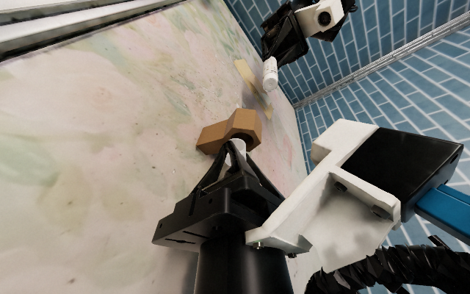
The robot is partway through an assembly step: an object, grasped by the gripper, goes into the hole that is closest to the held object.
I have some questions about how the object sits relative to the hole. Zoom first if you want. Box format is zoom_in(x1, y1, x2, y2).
zoom_in(190, 100, 290, 200)
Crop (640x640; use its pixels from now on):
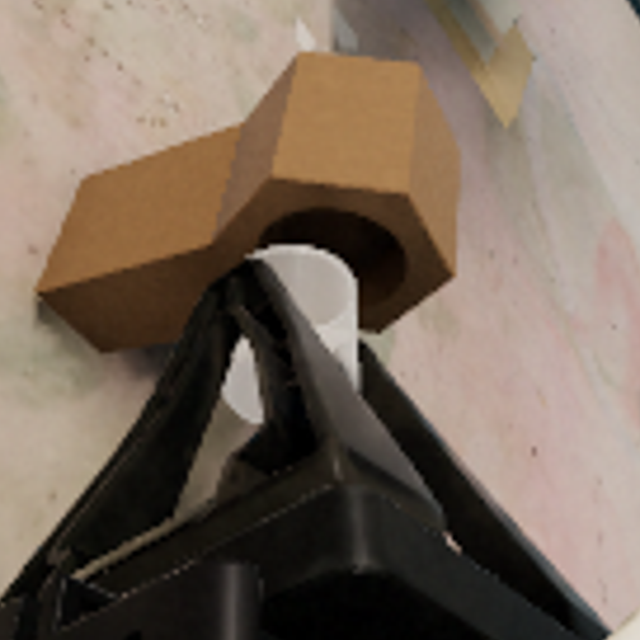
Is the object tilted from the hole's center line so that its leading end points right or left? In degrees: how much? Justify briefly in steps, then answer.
Leading end at (292, 291)
10 mm back along its center line: (291, 328)
If it were straight, that would be at (285, 331)
The difference has a component of 5.9 px right
At about 5.17 px/mm, that's 5.9 / 5.17 = 1.1 mm
Its tail end leans asin(1.1 / 10) = 6° that way, so its leading end points left
Answer: left, 6°
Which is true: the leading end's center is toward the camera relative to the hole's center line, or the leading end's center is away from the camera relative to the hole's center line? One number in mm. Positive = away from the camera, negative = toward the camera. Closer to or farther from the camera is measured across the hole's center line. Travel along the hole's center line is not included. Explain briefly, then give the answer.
Leading end at (292, 291), hole at (330, 262)
Gap along the axis ≈ 7.4 mm
Pushed straight in, it lands at (297, 264)
Its miss has a component of 7.1 px away from the camera
Scale that way ≈ 3.19 px/mm
Offset = 7.1 / 3.19 = 2.2 mm
Answer: +2.2
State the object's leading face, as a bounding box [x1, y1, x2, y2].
[228, 244, 355, 334]
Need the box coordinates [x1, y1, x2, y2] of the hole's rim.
[255, 208, 407, 310]
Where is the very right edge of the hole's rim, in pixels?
(406, 275)
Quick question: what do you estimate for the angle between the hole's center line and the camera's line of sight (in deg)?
49°
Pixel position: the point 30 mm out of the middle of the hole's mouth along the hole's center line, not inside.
(311, 385)
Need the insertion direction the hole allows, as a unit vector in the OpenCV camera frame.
[0.15, -0.77, 0.62]
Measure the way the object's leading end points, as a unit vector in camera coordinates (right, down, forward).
[0.02, -0.72, 0.70]
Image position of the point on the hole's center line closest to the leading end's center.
(326, 290)
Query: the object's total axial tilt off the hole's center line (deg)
9°
